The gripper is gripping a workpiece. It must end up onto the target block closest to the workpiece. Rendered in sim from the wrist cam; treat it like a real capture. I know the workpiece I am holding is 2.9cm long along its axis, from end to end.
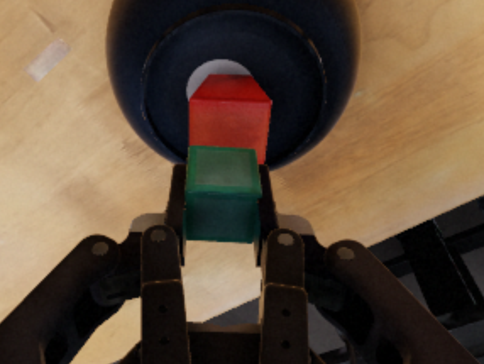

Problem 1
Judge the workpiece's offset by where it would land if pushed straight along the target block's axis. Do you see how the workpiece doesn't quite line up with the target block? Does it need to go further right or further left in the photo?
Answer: It needs to go further right.
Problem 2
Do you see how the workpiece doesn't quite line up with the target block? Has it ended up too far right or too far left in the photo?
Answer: It's ended up too far left.
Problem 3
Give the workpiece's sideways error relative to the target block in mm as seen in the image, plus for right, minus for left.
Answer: -4 mm
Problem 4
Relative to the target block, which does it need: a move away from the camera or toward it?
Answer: away
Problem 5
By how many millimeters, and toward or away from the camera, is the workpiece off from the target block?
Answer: 3 mm toward the camera.
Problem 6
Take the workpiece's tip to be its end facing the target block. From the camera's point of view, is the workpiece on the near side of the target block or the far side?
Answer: The near side.
